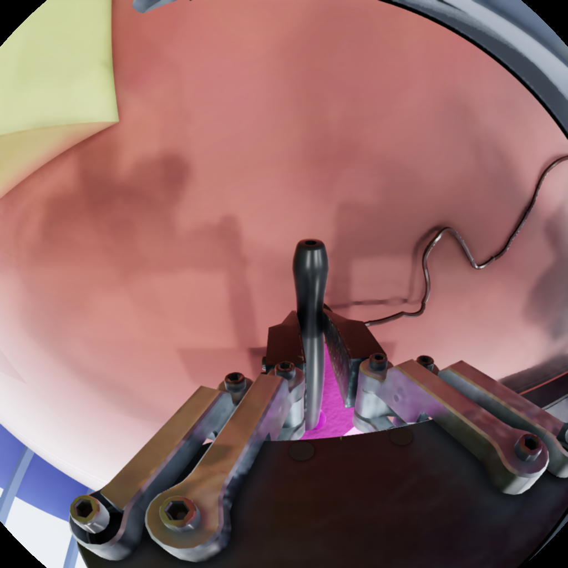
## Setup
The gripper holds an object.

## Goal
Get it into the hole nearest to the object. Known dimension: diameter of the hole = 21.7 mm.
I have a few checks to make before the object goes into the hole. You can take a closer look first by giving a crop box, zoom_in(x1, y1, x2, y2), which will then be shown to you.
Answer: zoom_in(260, 340, 360, 440)
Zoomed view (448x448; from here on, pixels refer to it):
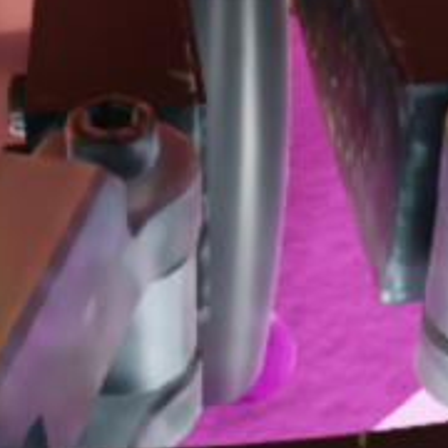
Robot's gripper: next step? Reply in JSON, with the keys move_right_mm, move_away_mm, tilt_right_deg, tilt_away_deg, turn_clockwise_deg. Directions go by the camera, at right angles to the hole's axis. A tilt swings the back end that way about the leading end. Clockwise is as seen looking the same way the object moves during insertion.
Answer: {"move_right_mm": 5.0, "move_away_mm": 3.9, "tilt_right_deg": 0, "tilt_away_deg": 0, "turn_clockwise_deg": 0}
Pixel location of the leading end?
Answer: [205, 360]
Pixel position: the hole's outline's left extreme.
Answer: [172, 349]
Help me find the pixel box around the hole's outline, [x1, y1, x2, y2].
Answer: [172, 300, 296, 405]
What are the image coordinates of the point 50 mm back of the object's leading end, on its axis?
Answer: [212, 197]
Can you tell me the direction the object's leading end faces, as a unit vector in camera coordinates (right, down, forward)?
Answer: [0.05, 0.85, 0.52]
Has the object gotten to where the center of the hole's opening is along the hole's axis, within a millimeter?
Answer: No
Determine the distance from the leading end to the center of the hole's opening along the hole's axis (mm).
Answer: 3 mm
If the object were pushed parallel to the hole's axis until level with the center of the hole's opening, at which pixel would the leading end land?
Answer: [205, 369]
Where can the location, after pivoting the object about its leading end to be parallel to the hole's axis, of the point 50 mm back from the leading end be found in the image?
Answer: [209, 197]
